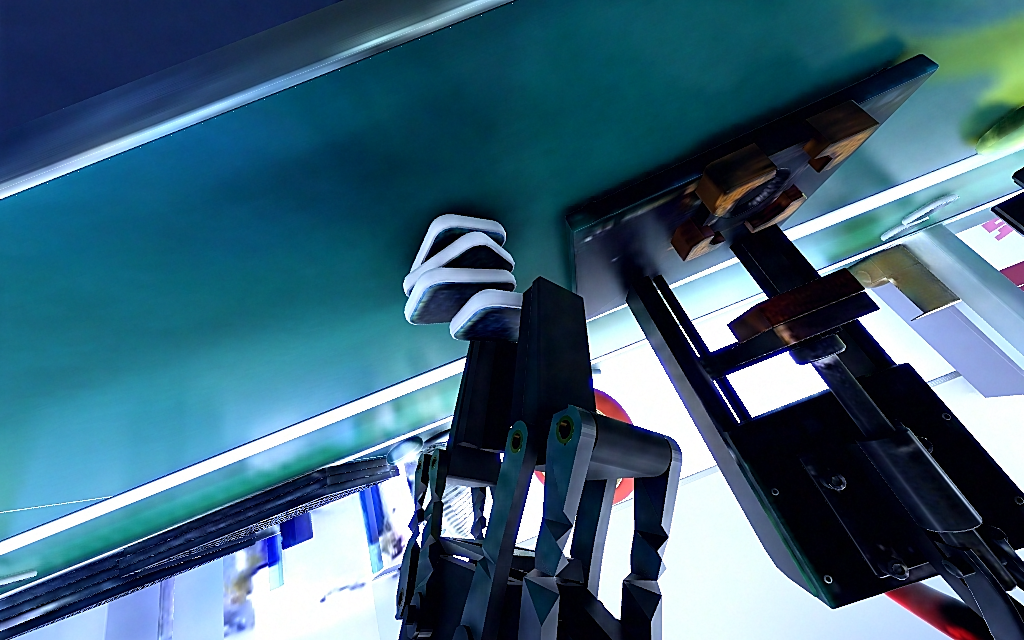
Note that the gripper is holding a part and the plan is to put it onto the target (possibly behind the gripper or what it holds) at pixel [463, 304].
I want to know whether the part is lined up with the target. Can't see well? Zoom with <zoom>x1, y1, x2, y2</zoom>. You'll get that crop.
<zoom>300, 140, 640, 480</zoom>
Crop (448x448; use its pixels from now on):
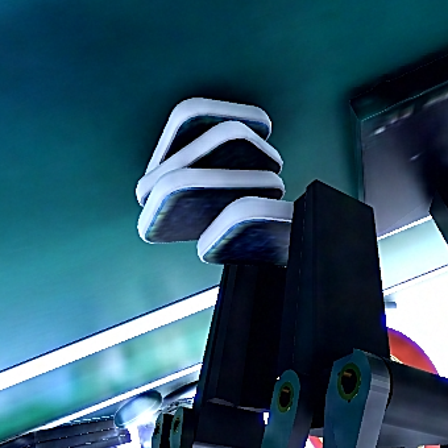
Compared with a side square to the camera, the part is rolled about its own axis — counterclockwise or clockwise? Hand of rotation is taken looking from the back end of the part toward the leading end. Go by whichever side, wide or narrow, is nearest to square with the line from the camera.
Clockwise
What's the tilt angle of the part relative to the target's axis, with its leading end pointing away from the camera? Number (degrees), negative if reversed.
1
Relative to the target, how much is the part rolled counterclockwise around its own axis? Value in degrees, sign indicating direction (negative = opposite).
-1
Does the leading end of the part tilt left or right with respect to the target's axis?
Right
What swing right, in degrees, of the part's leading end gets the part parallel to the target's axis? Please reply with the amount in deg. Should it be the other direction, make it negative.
-10
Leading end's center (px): (272, 219)
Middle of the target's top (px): (215, 216)
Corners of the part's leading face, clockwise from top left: (239, 190), (343, 205), (295, 241), (201, 234)
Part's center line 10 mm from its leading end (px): (276, 245)
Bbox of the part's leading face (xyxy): [201, 190, 343, 241]
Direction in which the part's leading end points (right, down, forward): [-0.17, -0.90, 0.39]
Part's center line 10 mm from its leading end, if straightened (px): (281, 244)
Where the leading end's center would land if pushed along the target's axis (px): (264, 200)
